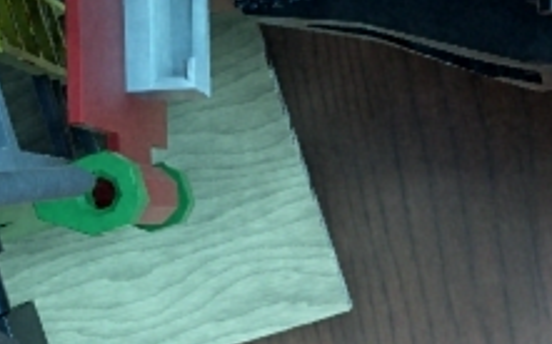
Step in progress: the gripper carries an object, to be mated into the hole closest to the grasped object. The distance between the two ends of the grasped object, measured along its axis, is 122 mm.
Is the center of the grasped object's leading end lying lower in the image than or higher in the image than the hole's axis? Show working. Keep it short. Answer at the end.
Leading end at (91, 179), hole at (98, 193)
Gap along the axis ≈ 19.8 mm
Pushed straight in, it lands at (113, 182)
Its miss has a component of 10.9 px up in the image
Scale that way ≈ 4.87 px/mm
Offset = 10.9 / 4.87 = 2.2 mm
So: higher
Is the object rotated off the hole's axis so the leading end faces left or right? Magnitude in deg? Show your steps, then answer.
Leading end at (91, 179)
20 mm back along its center line: (33, 185)
If it were straight, that would be at (64, 176)
The difference has a component of 32.5 px left
At about 5.5 px/mm, that's 32.5 / 5.5 = 5.9 mm
Its tail end leans asin(5.9 / 20) = 17° that way, so its leading end points right
So: right, 17°
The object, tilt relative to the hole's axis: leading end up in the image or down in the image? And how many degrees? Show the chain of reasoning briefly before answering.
Leading end at (91, 179)
20 mm back along its center line: (33, 185)
If it were straight, that would be at (64, 176)
The difference has a component of 9.2 px down in the image
At about 5.69 px/mm, that's 9.2 / 5.69 = 1.6 mm
Its tail end leans asin(1.6 / 20) = 5° that way, so its leading end points up in the image
So: up, 5°
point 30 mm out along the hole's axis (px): (60, 190)
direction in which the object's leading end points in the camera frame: [0.52, -0.06, 0.85]
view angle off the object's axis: 31°
